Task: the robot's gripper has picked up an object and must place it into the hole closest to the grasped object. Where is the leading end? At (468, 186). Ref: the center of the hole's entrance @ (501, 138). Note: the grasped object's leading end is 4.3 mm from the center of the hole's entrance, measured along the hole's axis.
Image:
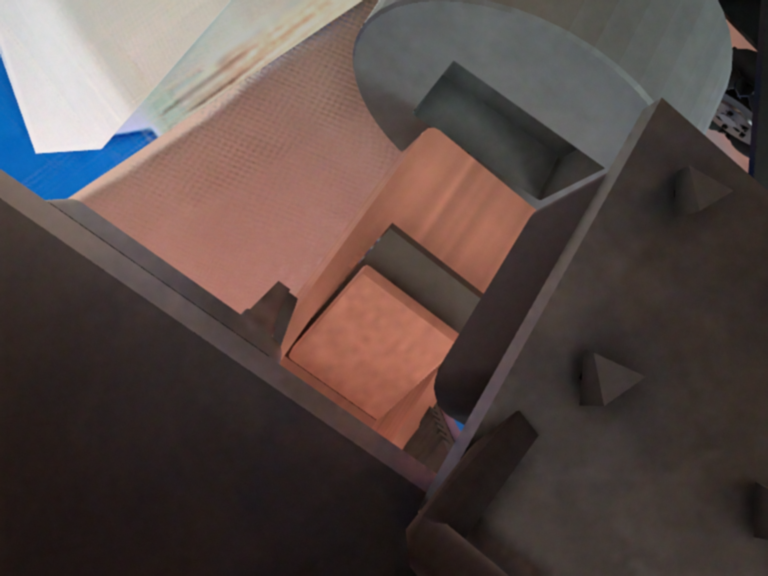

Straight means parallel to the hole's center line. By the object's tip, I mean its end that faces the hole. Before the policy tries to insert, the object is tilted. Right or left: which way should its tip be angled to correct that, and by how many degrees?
Left, 5 degrees

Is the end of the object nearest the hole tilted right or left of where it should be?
right
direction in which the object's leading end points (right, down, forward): [0.55, -0.80, 0.25]
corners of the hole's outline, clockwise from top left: (453, 60), (605, 168), (539, 200), (411, 113)

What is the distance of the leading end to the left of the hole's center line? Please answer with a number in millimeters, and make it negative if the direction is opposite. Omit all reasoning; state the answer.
+1.5

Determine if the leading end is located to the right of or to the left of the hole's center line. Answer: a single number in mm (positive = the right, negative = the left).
-1.5

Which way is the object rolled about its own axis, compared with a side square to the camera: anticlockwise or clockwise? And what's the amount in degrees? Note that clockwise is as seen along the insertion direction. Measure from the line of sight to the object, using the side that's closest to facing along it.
clockwise, 12°

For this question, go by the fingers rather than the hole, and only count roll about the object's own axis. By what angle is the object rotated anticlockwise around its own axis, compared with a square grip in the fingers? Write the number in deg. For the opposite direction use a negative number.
-1

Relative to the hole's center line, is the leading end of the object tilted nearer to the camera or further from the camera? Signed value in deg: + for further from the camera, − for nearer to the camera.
+1
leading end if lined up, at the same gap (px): (493, 152)
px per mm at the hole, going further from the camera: 2.2
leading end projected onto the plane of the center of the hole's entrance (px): (475, 174)
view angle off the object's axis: 64°

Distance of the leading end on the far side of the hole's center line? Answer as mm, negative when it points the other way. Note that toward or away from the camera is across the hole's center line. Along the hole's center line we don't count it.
+23.1

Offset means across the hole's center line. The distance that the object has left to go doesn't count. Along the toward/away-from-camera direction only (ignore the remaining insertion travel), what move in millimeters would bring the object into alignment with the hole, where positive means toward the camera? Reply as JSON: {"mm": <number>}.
{"mm": 23.1}
